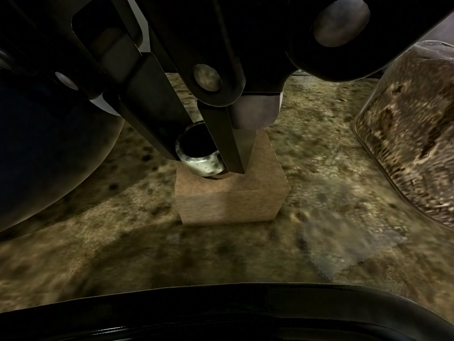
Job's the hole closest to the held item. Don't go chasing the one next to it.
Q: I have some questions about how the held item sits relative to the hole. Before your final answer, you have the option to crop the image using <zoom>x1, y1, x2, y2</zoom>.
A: <zoom>140, 90, 280, 230</zoom>
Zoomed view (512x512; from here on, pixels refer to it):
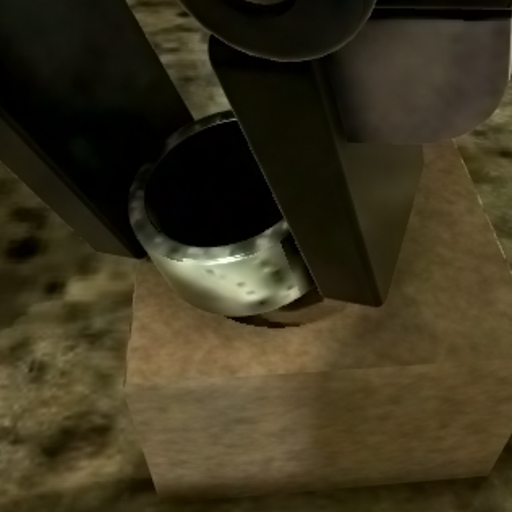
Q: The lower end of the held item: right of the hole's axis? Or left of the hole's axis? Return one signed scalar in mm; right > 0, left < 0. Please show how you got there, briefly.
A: Leading end at (252, 237), hole at (277, 256)
Gap along the axis ≈ 4.6 mm
Pushed straight in, it lands at (253, 262)
Its miss has a component of 23.7 px left
Scale that way ≈ 7.51 px/mm
Offset = 23.7 / 7.51 = 3.2 mm
Final answer: -3.2
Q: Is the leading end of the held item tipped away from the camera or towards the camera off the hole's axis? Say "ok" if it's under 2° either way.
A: away
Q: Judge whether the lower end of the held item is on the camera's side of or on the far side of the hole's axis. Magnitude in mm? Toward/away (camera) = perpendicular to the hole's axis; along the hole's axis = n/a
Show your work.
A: Leading end at (252, 237), hole at (277, 256)
Gap along the axis ≈ 4.6 mm
Pushed straight in, it lands at (253, 262)
Its miss has a component of 6.1 px towards the camera
Scale that way ≈ 5.31 px/mm
Offset = 6.1 / 5.31 = 1.1 mm
Final answer: camera's side, 1.1 mm
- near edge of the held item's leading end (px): (255, 316)
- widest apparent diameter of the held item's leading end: 188 px
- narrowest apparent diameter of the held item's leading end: 141 px
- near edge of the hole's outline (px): (279, 327)
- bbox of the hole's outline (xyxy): [183, 197, 368, 327]
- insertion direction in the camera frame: [-0.05, 0.67, 0.74]
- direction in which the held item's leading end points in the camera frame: [0.19, 0.55, 0.82]
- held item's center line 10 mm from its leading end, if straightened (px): (250, 173)
